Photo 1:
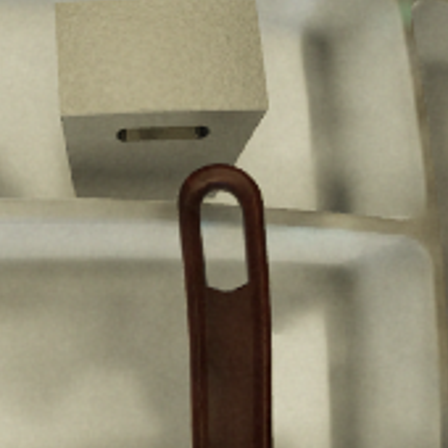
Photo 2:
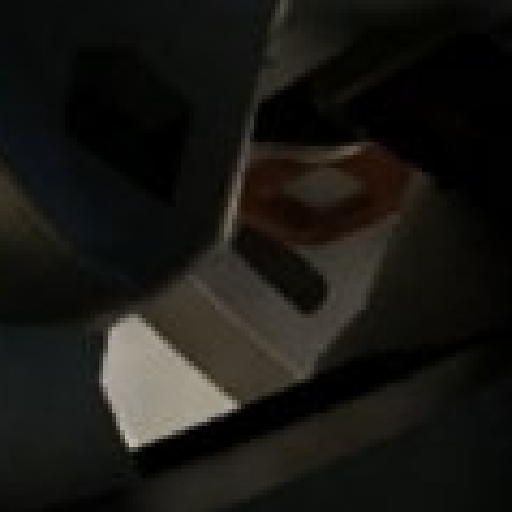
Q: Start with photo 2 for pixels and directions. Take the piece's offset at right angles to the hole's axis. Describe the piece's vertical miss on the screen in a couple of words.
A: Too far up

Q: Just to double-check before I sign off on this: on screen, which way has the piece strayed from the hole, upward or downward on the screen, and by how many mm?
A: Upward, 10.4 mm

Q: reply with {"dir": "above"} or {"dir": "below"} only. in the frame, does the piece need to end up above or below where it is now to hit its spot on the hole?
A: {"dir": "below"}

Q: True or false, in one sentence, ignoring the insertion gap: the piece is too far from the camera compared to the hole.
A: False, it is not too far from the camera.

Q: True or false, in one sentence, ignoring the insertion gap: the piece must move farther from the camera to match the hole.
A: True, it must move farther from the camera.

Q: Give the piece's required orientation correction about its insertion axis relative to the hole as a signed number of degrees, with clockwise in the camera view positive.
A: 8.4°

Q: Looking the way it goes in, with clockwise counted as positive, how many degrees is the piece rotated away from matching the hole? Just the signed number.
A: -8.4
